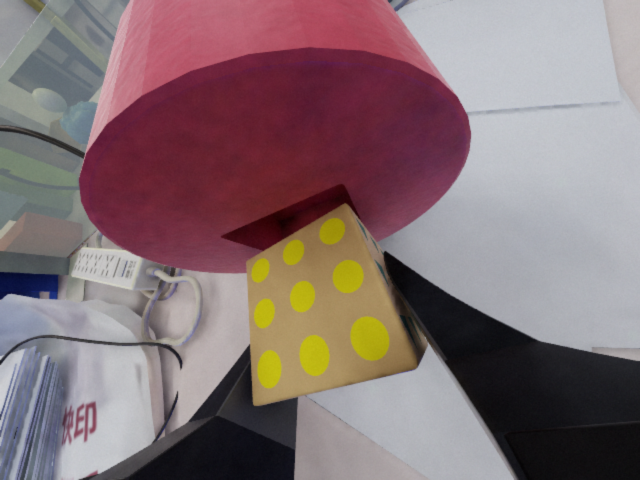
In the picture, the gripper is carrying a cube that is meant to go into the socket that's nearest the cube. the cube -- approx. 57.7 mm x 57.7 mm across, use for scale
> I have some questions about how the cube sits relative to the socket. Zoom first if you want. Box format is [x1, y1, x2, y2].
[210, 70, 510, 370]
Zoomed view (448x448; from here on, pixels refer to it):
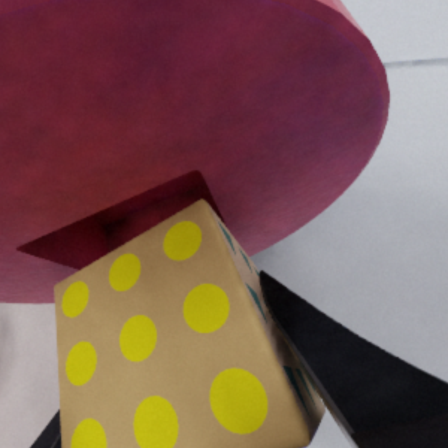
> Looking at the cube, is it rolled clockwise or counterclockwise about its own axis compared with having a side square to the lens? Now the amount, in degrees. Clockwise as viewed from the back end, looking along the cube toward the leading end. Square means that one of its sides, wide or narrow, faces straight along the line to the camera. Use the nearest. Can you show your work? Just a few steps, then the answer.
Across its leading end, its midline runs from (108, 302) to (234, 237)
Square to the camera, that would run from (93, 293) to (238, 251)
So it's rolled about 23° counterclockwise
Answer: counterclockwise, 23 degrees
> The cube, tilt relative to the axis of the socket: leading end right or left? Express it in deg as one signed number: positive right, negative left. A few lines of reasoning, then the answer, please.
Leading end at (166, 272)
50 mm back along its center line: (208, 420)
If it were straight, that would be at (202, 418)
The difference has a component of 4.8 px right
At about 3.27 px/mm, that's 4.8 / 3.27 = 1.5 mm
Its back end leans asin(1.5 / 50) = 2° that way, so its leading end points left
Answer: -2
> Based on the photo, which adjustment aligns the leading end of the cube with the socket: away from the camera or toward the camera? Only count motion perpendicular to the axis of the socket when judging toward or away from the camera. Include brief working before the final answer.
Leading end at (166, 272), socket at (142, 243)
Gap along the axis ≈ 10.0 mm
Pushed straight in, it lands at (160, 248)
Its miss has a component of 9.3 px away from the camera
Scale that way ≈ 0.99 px/mm
Offset = 9.3 / 0.99 = 9.4 mm
Answer: toward
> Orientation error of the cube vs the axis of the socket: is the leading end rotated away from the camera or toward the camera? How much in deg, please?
away, 11 degrees
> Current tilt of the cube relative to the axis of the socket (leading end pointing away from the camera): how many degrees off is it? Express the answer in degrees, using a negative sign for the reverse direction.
+11
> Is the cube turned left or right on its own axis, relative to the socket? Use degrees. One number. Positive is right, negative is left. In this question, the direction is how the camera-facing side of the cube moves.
-7
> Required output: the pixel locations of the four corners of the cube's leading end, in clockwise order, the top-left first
(51, 284), (202, 194), (254, 263), (146, 315)
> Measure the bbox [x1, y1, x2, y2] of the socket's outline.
[12, 167, 232, 280]
